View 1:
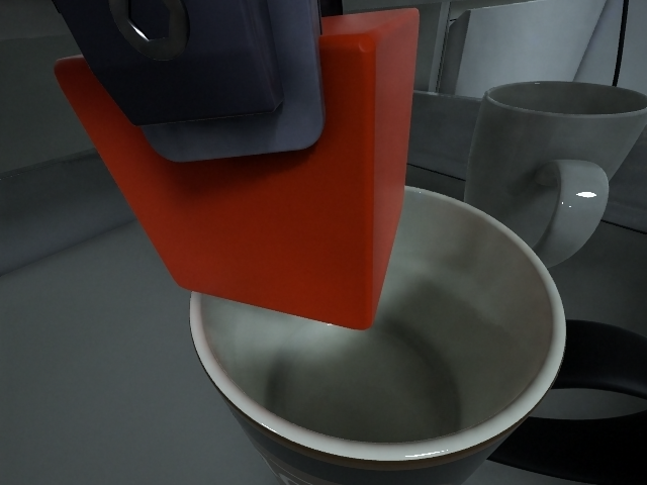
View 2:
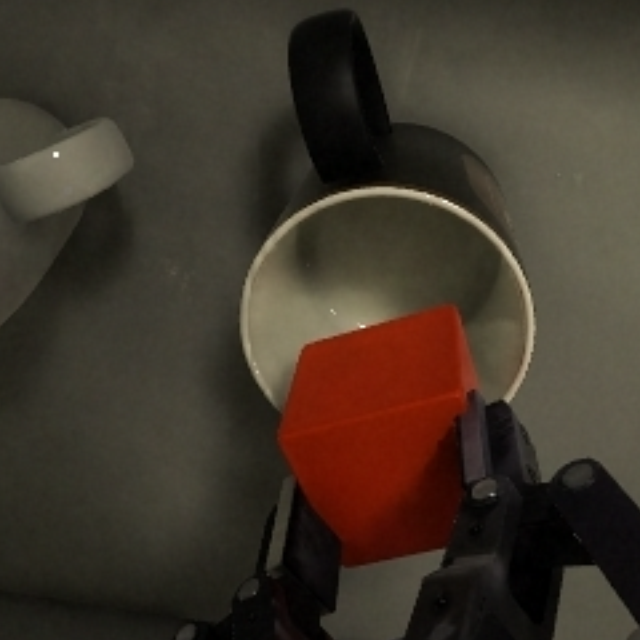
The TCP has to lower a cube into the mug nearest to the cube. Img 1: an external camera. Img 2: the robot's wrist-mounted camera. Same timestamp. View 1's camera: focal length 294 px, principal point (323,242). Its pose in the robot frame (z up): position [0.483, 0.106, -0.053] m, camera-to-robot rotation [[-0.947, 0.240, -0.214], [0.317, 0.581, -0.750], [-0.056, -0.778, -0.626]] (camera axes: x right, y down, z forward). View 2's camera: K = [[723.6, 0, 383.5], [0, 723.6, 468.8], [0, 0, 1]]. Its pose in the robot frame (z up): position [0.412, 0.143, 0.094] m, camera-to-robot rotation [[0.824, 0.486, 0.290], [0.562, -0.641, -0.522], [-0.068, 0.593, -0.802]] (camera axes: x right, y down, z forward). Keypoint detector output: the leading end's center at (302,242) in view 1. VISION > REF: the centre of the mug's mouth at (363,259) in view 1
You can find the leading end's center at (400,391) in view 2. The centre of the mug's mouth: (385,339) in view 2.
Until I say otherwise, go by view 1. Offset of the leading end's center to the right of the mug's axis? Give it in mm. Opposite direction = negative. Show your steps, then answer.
Leading end at (302,242), mug at (363,259)
Gap along the axis ≈ 1.7 mm
Pushed straight in, it lands at (303,247)
Its miss has a component of 59.2 px to the left
Scale that way ≈ 3.58 px/mm
Offset = 59.2 / 3.58 = 16.5 mm
Final answer: -16.5
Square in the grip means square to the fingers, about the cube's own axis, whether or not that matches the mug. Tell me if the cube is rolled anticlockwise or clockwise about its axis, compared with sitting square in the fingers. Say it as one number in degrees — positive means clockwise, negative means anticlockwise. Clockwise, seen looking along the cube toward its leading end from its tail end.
14
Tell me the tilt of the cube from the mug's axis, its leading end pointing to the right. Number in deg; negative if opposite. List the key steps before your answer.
Leading end at (302,242)
20 mm back along its center line: (290,179)
If it were straight, that would be at (294,178)
The difference has a component of 3.3 px to the left
At about 4.12 px/mm, that's 3.3 / 4.12 = 0.8 mm
Its tail end leans asin(0.8 / 20) = 2° that way, so its leading end points to the right
Final answer: 2
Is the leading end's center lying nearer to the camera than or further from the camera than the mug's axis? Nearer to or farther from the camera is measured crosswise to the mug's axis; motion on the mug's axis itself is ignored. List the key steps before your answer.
View 1: leading end at (302,242), mug at (363,259)
View 2: leading end at (400,391), mug at (385,339)
Let g be the gap along the axis, d the offset away from view 1's camera, and s the offset to the right in view 1
s ≈ -16.5 mm
In view 1 it looks 3.9 mm out along the axis: 0.74 g + 0.67 d + 0.09 s = 3.9
In view 2 it looks 7.3 mm across the axis (right is positive): -0.7 d - 0.71 s = 7.3
Solving: g = 1.6 mm, d = 6.3 mm
Final answer: Further
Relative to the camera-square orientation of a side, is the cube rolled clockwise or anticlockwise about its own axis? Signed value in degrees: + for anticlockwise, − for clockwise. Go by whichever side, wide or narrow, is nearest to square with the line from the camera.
-29
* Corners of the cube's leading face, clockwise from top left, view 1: (265,192), (403,206), (370,335), (175,289)
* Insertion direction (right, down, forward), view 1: [0.06, 0.78, 0.63]
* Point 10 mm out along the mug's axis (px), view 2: (382,354)
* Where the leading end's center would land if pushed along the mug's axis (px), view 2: (401,388)
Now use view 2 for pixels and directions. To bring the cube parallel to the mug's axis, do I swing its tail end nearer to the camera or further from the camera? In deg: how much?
1 degree nearer
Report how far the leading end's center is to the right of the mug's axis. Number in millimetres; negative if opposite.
6.8
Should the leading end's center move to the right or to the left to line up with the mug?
Left
